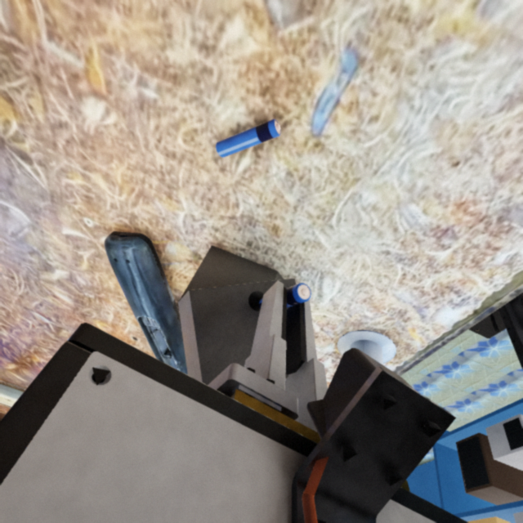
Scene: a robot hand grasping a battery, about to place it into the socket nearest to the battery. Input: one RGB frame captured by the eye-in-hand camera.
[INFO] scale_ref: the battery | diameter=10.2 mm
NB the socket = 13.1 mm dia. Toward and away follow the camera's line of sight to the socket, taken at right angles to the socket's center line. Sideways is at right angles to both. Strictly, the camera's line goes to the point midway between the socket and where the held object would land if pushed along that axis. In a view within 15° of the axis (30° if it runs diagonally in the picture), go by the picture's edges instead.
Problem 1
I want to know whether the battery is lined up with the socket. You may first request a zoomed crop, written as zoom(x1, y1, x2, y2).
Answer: zoom(220, 270, 320, 370)
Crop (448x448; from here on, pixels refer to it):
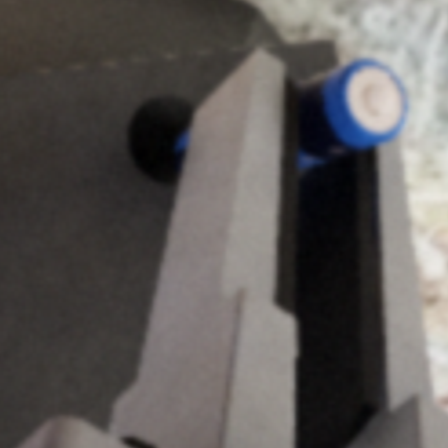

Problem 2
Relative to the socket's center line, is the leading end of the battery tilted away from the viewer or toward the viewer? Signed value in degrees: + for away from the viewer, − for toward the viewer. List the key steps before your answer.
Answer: If it were straight, the battery would be seen about 27° from end-on
It's seen about 31° from end-on
Its rear end leans 31 - 27 = 4° away from the viewer, so its leading end points toward the viewer
=> -4

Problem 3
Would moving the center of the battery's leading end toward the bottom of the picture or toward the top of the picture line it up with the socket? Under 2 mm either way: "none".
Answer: up

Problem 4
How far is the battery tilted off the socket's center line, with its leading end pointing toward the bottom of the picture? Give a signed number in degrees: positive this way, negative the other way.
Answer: -3

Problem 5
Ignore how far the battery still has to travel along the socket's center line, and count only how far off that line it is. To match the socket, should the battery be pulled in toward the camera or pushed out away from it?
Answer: Pulled in

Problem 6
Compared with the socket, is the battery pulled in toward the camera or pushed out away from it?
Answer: Pushed out
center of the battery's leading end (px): x=203, y=161
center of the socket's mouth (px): x=170, y=140
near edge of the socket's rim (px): x=132, y=158
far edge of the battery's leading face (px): x=230, y=147
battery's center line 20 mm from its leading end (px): x=277, y=134
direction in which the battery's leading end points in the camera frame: [-0.48, 0.29, 0.83]
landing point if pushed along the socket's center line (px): x=191, y=166
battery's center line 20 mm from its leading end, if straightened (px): x=265, y=132
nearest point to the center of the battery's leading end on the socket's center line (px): x=181, y=134
